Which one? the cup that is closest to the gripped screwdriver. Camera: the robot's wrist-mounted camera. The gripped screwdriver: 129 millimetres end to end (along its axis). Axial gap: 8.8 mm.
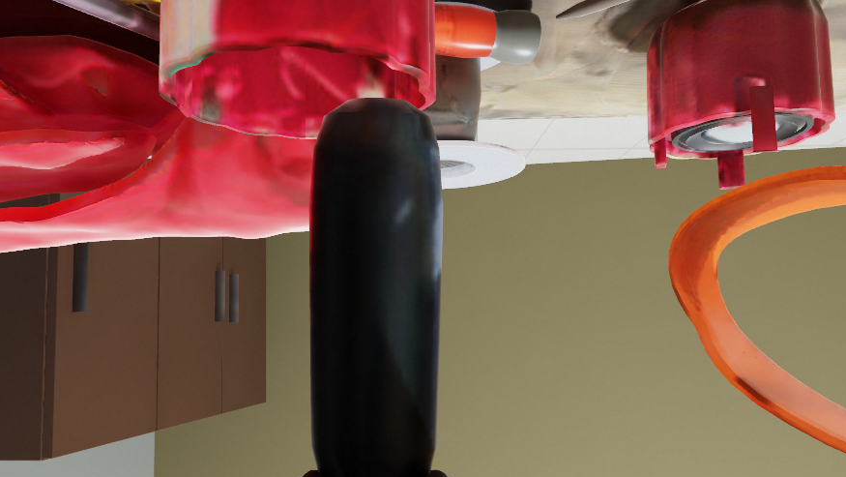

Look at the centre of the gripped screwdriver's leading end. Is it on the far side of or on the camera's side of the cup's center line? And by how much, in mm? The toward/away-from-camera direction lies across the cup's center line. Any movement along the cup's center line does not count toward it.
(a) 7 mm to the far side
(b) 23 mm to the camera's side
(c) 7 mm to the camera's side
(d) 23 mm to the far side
b
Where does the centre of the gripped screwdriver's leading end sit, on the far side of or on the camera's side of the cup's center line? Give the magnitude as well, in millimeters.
camera's side, 23 mm
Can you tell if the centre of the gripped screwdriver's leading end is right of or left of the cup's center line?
right
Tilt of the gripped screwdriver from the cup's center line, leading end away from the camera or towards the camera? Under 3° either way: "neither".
towards
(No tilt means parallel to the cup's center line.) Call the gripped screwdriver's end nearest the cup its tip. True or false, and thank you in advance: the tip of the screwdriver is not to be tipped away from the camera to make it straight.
False
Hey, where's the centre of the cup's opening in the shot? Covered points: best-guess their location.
(301, 99)
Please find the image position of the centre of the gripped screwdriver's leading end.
(377, 101)
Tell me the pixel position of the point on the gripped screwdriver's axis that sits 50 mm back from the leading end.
(375, 417)
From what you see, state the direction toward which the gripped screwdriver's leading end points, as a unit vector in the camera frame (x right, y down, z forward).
[0.01, -0.99, -0.12]
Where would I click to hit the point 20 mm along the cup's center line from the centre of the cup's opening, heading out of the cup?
(301, 205)
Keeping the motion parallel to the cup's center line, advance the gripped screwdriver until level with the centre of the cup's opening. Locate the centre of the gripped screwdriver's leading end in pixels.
(376, 46)
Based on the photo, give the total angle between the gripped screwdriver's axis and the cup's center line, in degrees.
12°
